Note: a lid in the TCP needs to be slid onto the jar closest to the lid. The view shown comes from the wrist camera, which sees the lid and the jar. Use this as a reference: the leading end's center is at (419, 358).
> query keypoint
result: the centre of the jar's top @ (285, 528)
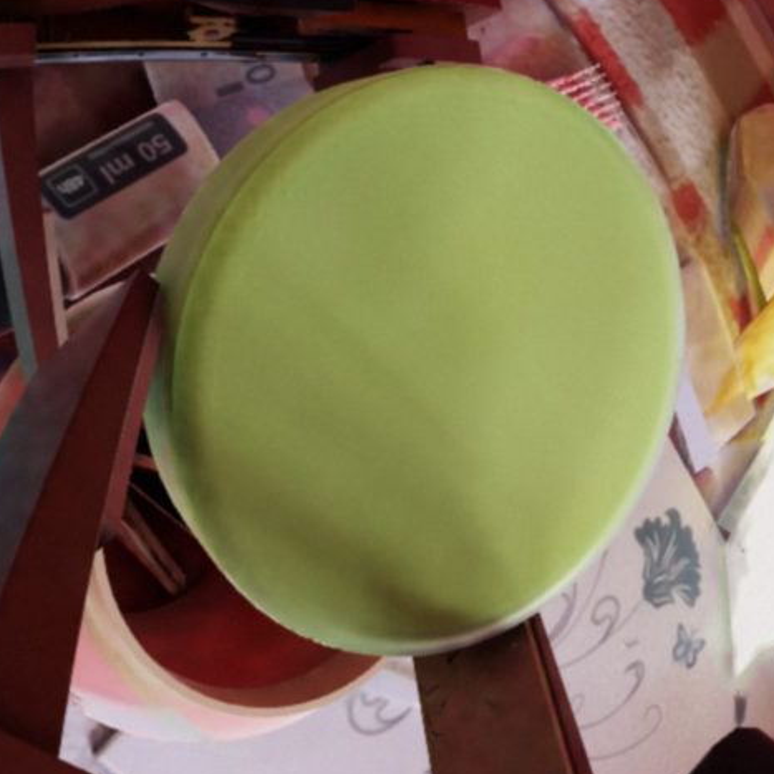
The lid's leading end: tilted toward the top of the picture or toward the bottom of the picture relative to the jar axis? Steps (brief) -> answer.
Leading end at (419, 358)
10 mm back along its center line: (455, 371)
If it were straight, that would be at (460, 352)
The difference has a component of 19.3 px toward the bottom of the picture
At about 7.08 px/mm, that's 19.3 / 7.08 = 2.7 mm
Its tail end leans asin(2.7 / 10) = 16° that way, so its leading end points toward the top of the picture
Answer: Up
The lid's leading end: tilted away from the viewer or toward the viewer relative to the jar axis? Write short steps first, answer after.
If it were straight, the lid would be seen about 35° from end-on
It's seen about 32° from end-on
Its tail end leans 35 - 32 = 3° toward the viewer, so its leading end points away from the viewer
Answer: Away
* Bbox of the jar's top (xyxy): [90, 333, 444, 718]
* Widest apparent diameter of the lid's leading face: 547 px
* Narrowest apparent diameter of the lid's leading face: 471 px
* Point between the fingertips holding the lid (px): (309, 506)
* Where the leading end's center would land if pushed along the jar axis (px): (285, 378)
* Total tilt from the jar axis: 16 degrees
